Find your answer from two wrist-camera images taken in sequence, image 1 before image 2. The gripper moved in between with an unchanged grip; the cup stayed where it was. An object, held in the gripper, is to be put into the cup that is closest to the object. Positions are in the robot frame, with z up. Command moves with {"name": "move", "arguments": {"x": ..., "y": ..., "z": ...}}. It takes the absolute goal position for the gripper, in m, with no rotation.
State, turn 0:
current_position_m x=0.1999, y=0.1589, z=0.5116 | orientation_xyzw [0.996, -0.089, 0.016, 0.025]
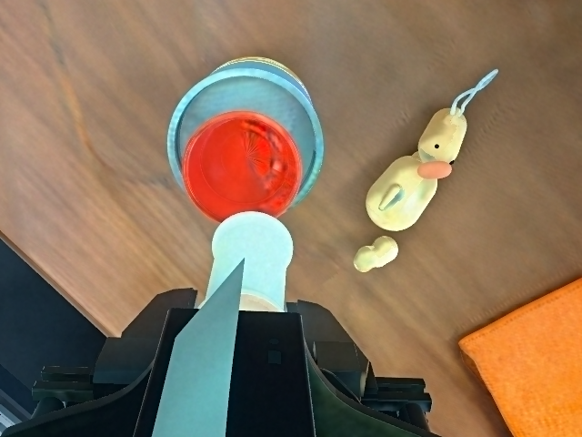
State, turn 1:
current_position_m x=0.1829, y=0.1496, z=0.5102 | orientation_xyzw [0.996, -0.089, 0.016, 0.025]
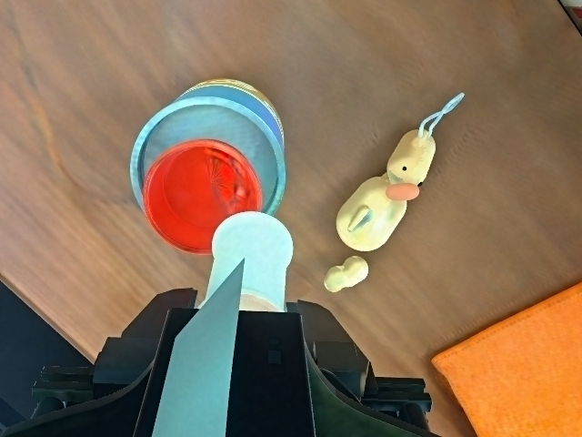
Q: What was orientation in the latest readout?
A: [0.996, -0.089, 0.016, 0.025]
